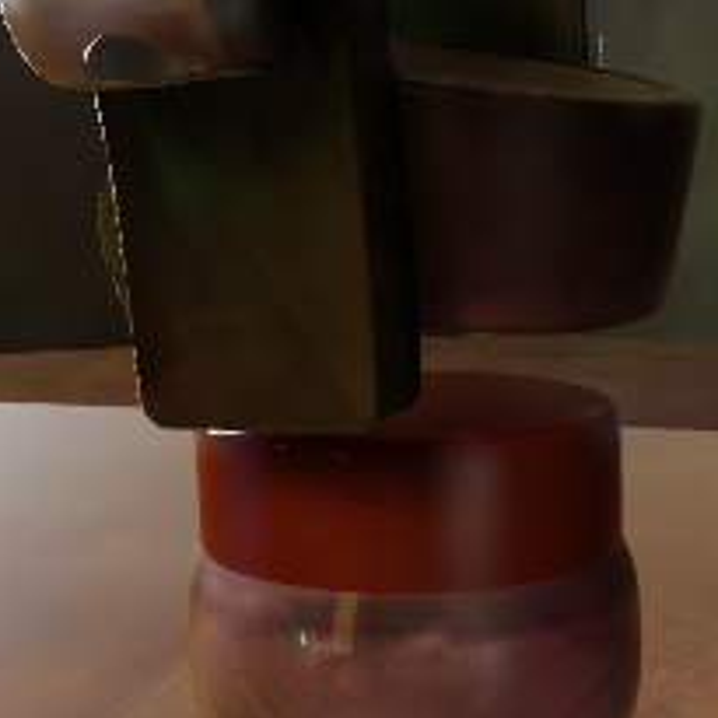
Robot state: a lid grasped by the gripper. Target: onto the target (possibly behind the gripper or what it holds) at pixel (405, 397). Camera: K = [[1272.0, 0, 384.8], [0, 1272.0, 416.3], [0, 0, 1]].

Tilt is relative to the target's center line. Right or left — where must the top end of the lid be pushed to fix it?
It must be pushed to the left.
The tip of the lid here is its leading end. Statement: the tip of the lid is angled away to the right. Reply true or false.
false
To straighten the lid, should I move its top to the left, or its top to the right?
Top to the left
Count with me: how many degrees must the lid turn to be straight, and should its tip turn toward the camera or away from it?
9 degrees, toward the camera.
